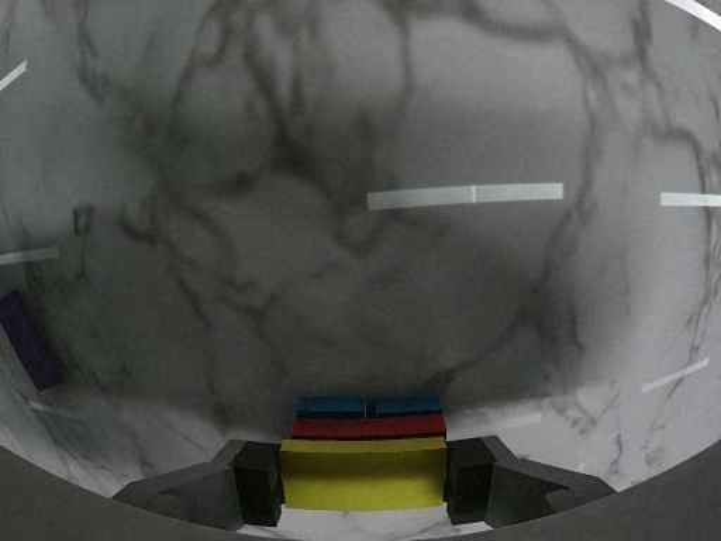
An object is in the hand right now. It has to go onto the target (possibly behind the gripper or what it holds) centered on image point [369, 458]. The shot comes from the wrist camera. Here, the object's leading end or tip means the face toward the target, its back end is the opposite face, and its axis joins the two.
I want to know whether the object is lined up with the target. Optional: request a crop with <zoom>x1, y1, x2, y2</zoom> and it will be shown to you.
<zoom>280, 261, 560, 541</zoom>
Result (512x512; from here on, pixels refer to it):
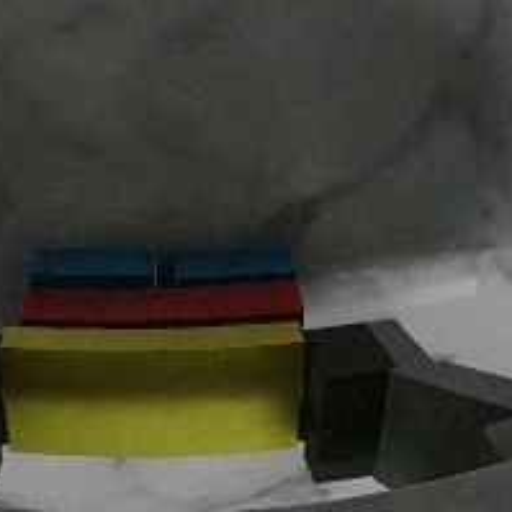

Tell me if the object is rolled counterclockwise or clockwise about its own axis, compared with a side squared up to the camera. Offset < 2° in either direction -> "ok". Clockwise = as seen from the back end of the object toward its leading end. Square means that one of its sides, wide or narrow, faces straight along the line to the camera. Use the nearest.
ok

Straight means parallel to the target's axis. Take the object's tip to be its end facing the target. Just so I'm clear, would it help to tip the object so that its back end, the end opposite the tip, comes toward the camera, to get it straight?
No

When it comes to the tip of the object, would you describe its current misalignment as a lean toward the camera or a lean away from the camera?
Away
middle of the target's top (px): (163, 361)
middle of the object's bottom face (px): (152, 382)
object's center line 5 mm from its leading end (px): (152, 400)
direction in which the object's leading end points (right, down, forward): [0.01, 0.03, 1.00]
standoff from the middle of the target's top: 5.0 mm
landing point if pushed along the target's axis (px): (152, 359)
